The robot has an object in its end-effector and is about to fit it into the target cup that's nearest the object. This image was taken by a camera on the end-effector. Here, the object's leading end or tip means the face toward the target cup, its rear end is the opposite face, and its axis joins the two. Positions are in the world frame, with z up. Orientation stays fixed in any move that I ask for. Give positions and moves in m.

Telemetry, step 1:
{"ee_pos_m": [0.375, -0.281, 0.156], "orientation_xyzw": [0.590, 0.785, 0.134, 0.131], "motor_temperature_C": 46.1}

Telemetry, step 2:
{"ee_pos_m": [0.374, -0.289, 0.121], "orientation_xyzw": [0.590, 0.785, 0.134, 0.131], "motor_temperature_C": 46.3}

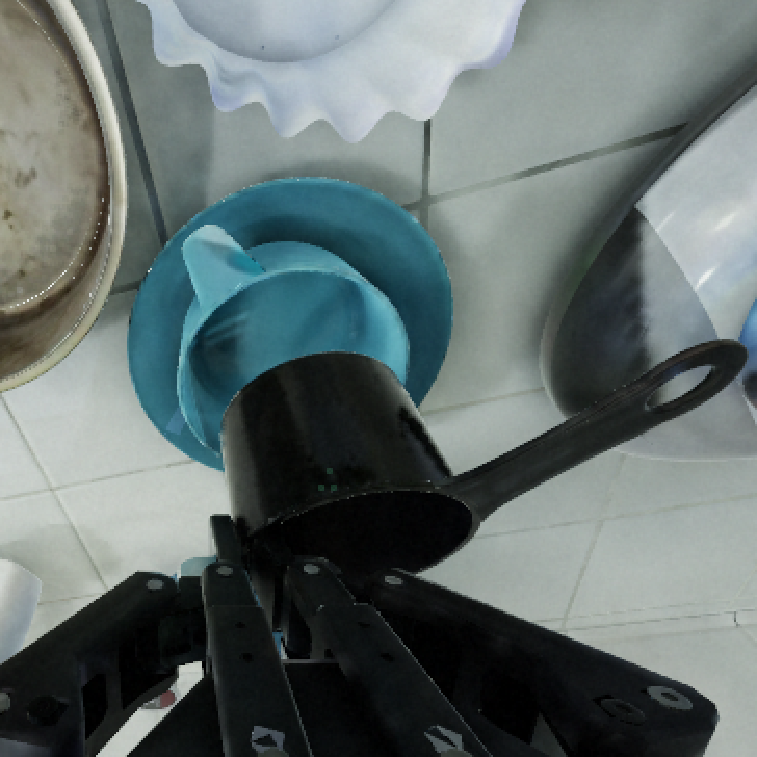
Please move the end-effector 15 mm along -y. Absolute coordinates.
[0.374, -0.304, 0.121]
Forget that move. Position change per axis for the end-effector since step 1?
[-0.001, -0.008, -0.035]
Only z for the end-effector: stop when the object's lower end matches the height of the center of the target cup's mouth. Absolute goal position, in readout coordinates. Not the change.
[0.374, -0.289, 0.106]
